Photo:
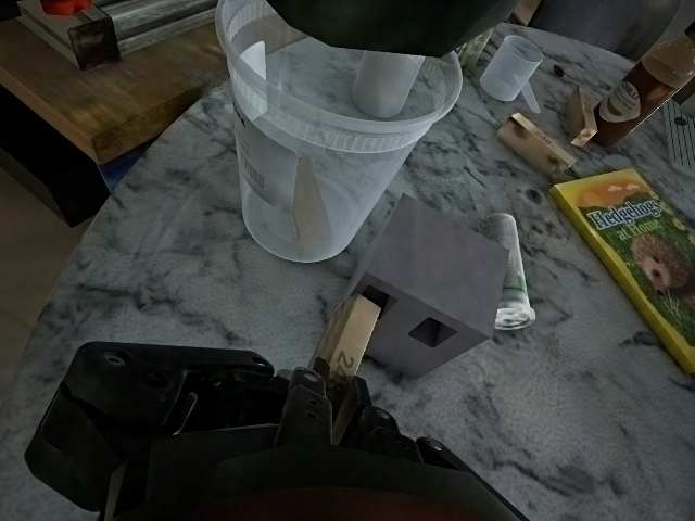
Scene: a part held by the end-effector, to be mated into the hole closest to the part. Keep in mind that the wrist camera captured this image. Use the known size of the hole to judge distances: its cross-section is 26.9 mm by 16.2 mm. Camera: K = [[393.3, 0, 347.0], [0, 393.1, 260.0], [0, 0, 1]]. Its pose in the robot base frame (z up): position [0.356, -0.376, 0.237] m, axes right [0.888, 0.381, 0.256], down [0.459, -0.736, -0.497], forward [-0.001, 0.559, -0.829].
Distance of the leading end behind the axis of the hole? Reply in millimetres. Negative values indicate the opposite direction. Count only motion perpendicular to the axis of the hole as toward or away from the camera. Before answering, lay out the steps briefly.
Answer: Leading end at (358, 305), hole at (374, 303)
Gap along the axis ≈ 5.3 mm
Pushed straight in, it lands at (361, 296)
Its miss has a component of 0.5 px toward the viewer
Scale that way ≈ 0.98 px/mm
Offset = 0.5 / 0.98 = 0.5 mm
So: -0.5
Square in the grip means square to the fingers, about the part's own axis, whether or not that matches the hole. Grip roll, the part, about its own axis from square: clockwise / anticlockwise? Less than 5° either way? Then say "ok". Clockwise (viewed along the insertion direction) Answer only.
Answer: Clockwise
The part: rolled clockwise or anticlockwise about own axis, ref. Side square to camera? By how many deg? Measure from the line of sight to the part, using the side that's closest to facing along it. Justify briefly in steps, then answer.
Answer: Across its leading end, its midline runs from (346, 297) to (369, 312)
Square to the camera, that would run from (345, 299) to (370, 311)
So it's rolled about 21° clockwise
So: Clockwise, 21°
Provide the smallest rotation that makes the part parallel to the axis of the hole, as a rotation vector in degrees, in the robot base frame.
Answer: [-5, 0, -1]
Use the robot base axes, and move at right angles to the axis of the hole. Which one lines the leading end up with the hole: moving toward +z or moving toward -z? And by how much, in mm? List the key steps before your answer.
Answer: Move to the right ≈ 7.2 mm, along [0.99, 0.00, 0.11]
Move away from the viewer ≈ 0.5 mm, along [0.11, 0.00, -0.99]
z: 7.2 × 0.11 + 0.5 × -0.99 = 0.3 mm
So: +z, 0.3 mm
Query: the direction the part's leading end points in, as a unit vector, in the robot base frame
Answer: [-0.02, 1.00, 0.09]
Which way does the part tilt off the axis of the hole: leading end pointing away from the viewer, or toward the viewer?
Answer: Toward
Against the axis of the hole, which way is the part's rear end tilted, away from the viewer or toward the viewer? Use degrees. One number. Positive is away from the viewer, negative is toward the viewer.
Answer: 6
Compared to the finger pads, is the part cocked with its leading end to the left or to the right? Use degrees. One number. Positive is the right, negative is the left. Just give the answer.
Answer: 1
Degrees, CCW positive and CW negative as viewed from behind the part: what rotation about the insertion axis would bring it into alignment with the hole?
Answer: 15°
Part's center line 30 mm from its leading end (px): (334, 359)
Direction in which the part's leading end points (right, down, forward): [0.39, -0.79, 0.48]
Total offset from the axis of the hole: 7.2 mm
